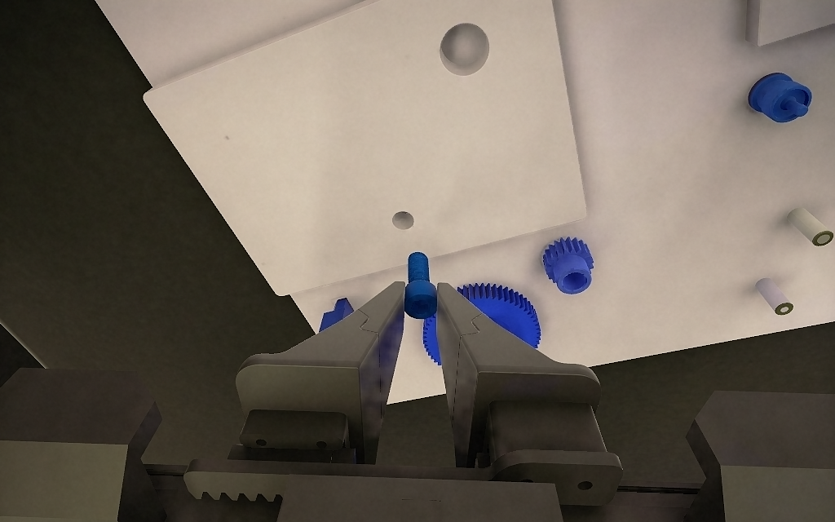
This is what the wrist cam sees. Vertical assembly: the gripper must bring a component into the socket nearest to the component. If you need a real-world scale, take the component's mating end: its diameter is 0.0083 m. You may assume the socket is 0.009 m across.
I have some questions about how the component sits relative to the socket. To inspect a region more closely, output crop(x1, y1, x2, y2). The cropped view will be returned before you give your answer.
crop(350, 190, 490, 330)
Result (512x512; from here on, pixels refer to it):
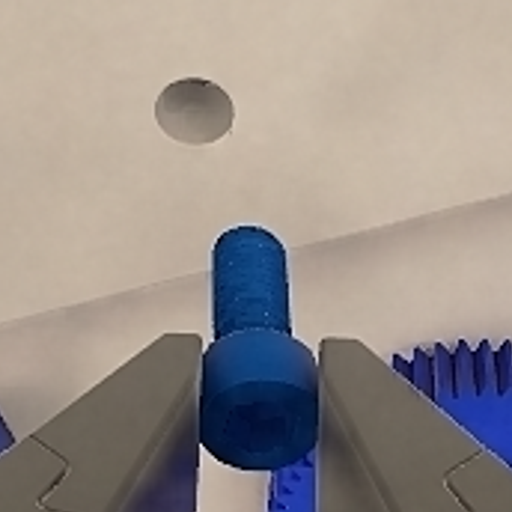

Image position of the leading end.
[249, 254]

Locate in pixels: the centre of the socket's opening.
[194, 113]

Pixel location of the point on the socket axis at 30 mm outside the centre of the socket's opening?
[175, 266]

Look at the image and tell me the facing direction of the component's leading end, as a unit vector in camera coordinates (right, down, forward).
[-0.03, -0.61, 0.79]

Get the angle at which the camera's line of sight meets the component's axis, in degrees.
37

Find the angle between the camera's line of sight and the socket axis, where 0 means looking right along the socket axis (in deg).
33

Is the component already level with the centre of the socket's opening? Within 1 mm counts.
no

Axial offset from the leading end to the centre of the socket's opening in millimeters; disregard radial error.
21.2 mm

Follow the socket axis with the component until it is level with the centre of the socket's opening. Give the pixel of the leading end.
[256, 148]

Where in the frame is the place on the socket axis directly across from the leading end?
[181, 217]

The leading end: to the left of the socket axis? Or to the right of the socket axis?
right

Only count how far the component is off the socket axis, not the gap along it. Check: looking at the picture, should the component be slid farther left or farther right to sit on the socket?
Farther left

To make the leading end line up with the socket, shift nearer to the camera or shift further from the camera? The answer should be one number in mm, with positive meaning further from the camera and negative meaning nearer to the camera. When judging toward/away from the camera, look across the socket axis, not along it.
-4.1

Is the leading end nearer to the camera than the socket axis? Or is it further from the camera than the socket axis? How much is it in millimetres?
4.1 mm further

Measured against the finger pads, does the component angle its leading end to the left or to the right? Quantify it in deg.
3 degrees left

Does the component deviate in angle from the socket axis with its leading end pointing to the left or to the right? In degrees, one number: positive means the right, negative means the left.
-4
